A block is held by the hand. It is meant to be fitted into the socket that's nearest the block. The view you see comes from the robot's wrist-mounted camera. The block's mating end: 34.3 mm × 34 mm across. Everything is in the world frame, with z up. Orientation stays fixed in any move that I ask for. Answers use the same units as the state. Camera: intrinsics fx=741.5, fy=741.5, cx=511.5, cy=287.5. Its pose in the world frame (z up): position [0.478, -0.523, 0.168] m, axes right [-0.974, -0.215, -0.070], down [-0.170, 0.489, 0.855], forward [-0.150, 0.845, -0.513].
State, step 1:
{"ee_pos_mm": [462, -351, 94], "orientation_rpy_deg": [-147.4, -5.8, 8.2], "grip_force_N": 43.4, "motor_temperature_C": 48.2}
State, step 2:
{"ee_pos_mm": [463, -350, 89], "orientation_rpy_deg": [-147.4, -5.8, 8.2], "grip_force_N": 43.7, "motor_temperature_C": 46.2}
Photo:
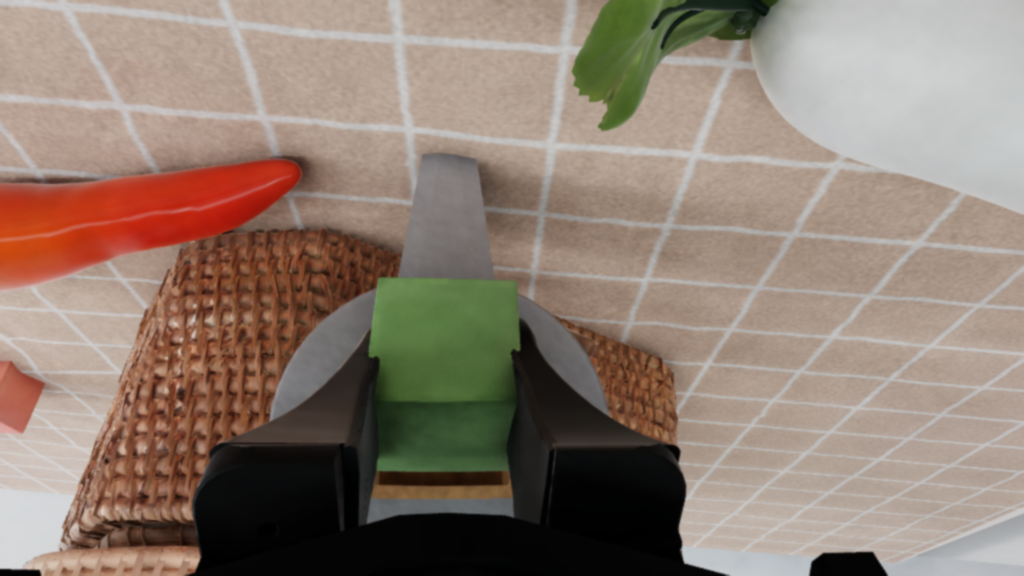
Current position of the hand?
[463, -350, 89]

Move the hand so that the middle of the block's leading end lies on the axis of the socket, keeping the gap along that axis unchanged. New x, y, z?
[464, -350, 87]

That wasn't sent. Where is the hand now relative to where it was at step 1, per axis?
[1, 1, -5]
